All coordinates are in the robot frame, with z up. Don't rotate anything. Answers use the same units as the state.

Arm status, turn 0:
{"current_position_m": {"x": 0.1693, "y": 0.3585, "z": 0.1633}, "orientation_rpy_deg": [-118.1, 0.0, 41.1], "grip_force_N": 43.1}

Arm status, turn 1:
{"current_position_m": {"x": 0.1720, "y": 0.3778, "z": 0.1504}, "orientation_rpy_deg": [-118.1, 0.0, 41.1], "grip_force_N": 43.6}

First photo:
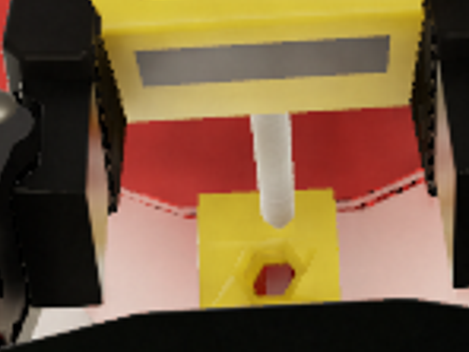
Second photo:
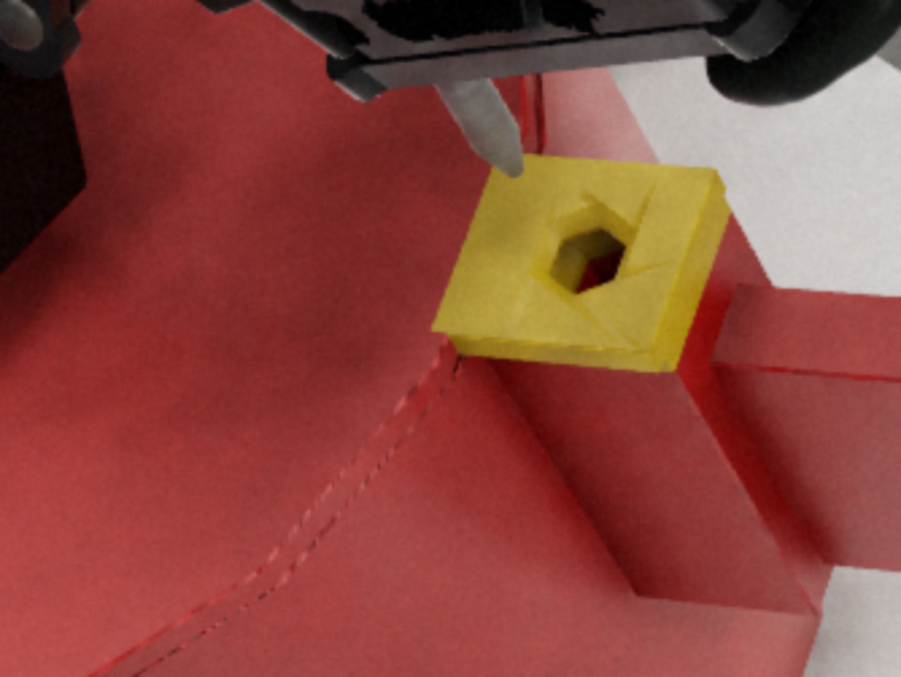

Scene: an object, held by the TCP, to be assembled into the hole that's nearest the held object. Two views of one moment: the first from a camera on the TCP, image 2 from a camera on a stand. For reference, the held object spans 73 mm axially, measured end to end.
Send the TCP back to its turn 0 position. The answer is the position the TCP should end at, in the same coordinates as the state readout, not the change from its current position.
{"x": 0.1693, "y": 0.3585, "z": 0.1633}
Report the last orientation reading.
[-118.1, 0.0, 41.1]
